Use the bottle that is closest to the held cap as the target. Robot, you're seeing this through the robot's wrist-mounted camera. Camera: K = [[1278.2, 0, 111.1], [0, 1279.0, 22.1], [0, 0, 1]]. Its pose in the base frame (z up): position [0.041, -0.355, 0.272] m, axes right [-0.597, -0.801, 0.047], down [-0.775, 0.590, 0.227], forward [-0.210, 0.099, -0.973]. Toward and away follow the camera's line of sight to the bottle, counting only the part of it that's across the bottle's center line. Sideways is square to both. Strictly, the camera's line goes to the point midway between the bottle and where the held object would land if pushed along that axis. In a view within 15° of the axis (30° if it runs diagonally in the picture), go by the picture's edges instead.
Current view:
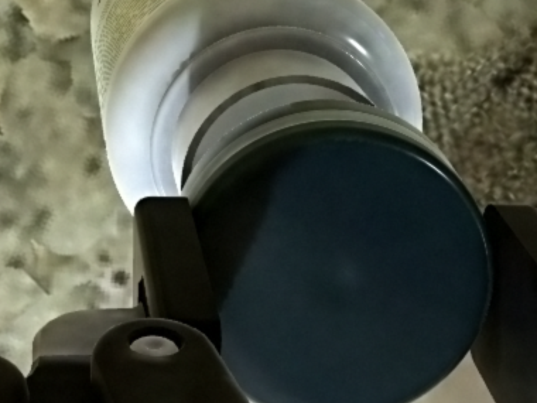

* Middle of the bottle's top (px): [293, 183]
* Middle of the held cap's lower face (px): [320, 241]
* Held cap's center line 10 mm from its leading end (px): [331, 272]
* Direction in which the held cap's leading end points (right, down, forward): [0.01, -0.23, 0.97]
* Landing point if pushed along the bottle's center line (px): [307, 216]
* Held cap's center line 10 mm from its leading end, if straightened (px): [336, 272]

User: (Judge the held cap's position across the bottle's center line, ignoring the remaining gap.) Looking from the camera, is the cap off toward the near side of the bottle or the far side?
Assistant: Far side

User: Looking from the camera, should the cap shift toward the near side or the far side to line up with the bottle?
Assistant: Near side

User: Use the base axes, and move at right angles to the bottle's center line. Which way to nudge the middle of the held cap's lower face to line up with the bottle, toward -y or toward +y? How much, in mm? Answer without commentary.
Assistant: -y, 1.2 mm

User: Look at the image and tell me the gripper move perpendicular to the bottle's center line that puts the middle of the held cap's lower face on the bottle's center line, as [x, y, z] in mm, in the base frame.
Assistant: [5.3, -1.2, 0.0]

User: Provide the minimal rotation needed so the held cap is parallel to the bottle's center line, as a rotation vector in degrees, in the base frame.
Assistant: [3, -2, 0]

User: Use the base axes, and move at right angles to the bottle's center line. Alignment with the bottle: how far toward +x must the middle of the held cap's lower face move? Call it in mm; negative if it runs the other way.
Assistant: 5.3

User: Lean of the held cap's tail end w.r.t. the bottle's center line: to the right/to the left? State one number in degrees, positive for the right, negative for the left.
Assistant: -3

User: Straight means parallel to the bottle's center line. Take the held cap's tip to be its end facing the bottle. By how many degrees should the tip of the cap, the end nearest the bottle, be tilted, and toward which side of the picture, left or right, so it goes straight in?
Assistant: 3° to the left

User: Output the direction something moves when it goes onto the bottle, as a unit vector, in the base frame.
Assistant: [0.00, 0.00, -1.00]
